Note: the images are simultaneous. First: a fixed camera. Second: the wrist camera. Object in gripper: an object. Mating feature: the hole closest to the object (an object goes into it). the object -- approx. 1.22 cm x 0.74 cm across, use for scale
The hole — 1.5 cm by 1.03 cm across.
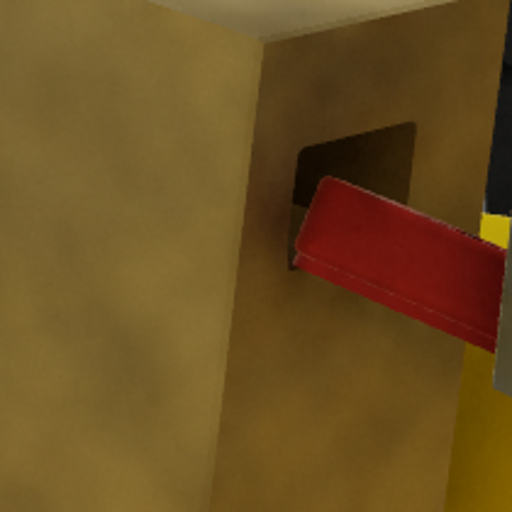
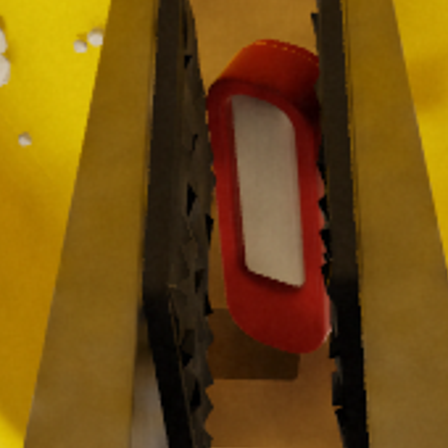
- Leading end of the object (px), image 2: [290, 328]
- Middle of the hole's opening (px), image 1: [351, 195]
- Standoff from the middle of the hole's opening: 2.4 mm
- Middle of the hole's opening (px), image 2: [234, 343]
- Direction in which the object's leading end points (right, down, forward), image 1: [-0.81, -0.35, 0.48]
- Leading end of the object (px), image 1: [322, 223]
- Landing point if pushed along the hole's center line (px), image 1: [299, 214]
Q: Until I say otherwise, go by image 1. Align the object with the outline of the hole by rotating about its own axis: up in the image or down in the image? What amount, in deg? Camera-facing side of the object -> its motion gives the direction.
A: 22 degrees down
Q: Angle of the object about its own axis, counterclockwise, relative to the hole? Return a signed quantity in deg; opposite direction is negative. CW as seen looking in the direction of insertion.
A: -22
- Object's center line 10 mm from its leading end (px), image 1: [421, 266]
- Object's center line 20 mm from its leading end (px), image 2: [281, 199]
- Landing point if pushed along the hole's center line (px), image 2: [291, 341]
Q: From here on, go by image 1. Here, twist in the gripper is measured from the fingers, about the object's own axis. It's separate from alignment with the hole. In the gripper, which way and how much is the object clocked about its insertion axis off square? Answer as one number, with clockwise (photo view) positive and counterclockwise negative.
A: 27°
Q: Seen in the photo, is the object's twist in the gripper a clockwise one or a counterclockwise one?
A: It's a clockwise twist.
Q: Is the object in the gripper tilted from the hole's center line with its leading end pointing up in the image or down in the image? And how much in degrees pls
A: 3 degrees up
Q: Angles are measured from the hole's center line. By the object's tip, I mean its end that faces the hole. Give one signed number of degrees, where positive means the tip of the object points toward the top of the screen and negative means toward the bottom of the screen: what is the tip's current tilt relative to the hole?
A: 3
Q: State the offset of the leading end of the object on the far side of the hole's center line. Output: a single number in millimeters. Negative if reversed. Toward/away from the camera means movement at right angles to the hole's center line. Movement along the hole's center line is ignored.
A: -5.8
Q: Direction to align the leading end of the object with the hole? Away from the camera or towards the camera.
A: Away
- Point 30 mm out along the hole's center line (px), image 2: [214, 158]
